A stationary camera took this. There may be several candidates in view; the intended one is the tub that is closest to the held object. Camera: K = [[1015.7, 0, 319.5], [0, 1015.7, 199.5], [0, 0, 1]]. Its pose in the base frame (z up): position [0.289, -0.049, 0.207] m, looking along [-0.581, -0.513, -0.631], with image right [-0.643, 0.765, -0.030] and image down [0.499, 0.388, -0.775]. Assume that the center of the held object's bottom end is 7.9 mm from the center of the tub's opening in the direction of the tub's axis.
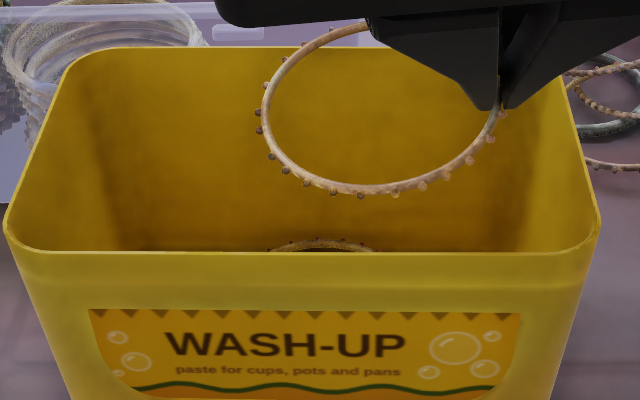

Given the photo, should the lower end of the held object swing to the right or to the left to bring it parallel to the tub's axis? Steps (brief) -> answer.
Lower end at (379, 104)
10 mm back along its center line: (374, 73)
If it were straight, that would be at (380, 67)
The difference has a component of 5.7 px to the left
At about 4.5 px/mm, that's 5.7 / 4.5 = 1.3 mm
Its rear end leans asin(1.3 / 10) = 7° that way, so its lower end points to the right
Final answer: left
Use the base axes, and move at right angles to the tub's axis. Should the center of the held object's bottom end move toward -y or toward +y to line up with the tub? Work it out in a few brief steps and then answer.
Move to the right ≈ -17.8 mm, along [-0.64, 0.77, 0.00]
Move away from the viewer ≈ -1.5 mm, along [-0.77, -0.64, 0.00]
y: -17.8 × 0.77 + -1.5 × -0.64 = -12.7 mm
Final answer: -y
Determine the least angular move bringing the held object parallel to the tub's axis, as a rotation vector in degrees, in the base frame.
[1, -13, 0]
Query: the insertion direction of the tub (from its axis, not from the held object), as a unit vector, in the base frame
[0.00, 0.00, -1.00]
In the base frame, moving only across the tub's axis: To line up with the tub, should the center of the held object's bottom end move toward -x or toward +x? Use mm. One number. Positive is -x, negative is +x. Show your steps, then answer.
Move to the right ≈ -17.8 mm, along [-0.64, 0.77, 0.00]
Move away from the viewer ≈ -1.5 mm, along [-0.77, -0.64, 0.00]
x: -17.8 × -0.64 + -1.5 × -0.77 = 12.5 mm
Final answer: -12.5
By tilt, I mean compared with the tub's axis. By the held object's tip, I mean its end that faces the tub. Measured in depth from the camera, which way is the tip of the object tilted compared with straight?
Away from the camera
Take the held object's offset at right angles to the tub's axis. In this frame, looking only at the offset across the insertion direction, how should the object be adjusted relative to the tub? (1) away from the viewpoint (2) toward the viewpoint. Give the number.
2
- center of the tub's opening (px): (303, 138)
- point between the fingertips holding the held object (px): (494, 84)
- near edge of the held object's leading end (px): (388, 201)
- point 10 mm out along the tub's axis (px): (301, 102)
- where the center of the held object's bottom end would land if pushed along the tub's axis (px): (379, 132)
